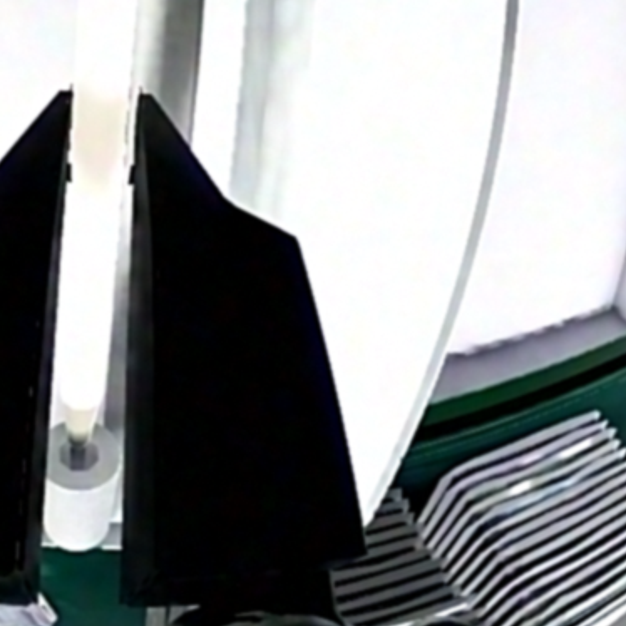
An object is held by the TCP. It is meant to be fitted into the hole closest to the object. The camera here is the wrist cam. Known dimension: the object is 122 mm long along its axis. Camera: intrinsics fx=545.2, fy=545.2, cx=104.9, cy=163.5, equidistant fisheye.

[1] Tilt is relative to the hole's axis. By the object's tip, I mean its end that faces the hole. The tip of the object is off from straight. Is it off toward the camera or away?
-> toward
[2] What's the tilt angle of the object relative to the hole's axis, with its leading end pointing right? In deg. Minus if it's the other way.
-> -1.0
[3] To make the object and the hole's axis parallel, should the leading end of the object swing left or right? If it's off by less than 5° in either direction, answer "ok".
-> ok
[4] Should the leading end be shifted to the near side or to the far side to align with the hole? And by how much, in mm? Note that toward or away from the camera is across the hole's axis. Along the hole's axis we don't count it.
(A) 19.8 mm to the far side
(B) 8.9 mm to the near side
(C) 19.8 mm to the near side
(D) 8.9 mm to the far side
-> D
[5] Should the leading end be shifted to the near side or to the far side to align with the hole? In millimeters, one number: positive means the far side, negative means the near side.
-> 8.9
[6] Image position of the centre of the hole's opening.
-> (78, 454)
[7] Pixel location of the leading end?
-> (77, 444)
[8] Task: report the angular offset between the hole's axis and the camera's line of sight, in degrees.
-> 26.5
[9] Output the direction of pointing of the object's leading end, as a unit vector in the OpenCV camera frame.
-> [-0.07, 0.95, 0.32]
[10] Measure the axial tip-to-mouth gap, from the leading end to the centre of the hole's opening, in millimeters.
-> 22.2
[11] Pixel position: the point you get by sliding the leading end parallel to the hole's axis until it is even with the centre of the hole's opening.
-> (76, 488)
